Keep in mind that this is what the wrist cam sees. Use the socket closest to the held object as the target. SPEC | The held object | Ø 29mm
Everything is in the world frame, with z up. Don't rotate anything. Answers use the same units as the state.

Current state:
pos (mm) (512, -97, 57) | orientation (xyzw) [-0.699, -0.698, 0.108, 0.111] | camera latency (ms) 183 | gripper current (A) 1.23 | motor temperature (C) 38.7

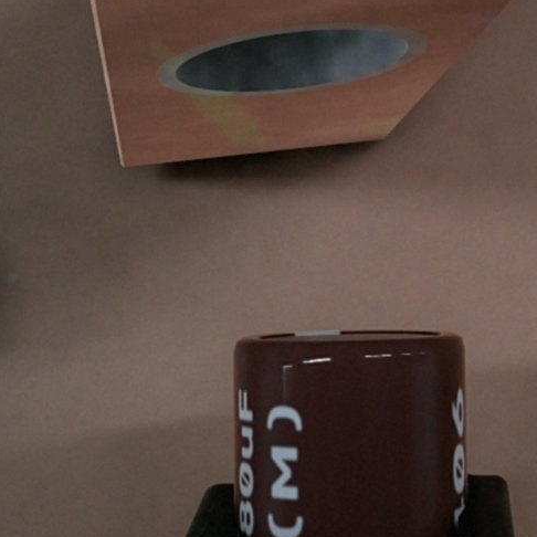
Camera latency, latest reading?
183 ms
